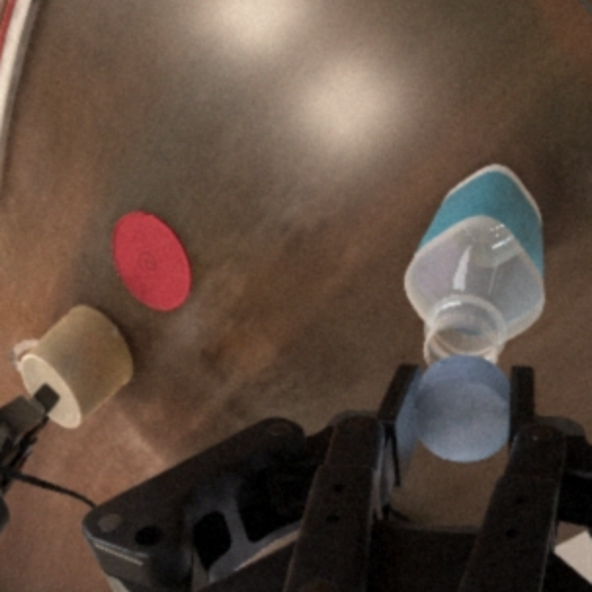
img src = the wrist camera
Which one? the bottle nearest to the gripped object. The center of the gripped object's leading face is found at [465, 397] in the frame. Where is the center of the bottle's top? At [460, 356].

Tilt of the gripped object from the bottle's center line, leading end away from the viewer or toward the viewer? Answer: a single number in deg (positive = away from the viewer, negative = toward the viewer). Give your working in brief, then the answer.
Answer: Leading end at [465, 397]
10 mm back along its center line: [463, 412]
If it were straight, that would be at [462, 418]
The difference has a component of 5.1 px toward the viewer
At about 2.41 px/mm, that's 5.1 / 2.41 = 2.1 mm
Its rear end leans asin(2.1 / 10) = 12° that way, so its leading end points away from the viewer
Answer: +12
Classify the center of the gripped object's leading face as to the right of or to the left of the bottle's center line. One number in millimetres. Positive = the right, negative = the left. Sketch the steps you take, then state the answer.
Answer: Leading end at [465, 397], bottle at [460, 356]
Gap along the axis ≈ 24.0 mm
Pushed straight on, it lands at [473, 355]
Its miss has a component of 12.8 px to the right
Scale that way ≈ 2.79 px/mm
Offset = 12.8 / 2.79 = 4.6 mm
Answer: +4.6
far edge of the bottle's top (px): [454, 384]
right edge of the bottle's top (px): [496, 363]
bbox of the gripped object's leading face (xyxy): [418, 353, 513, 438]
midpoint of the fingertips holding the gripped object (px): [465, 393]
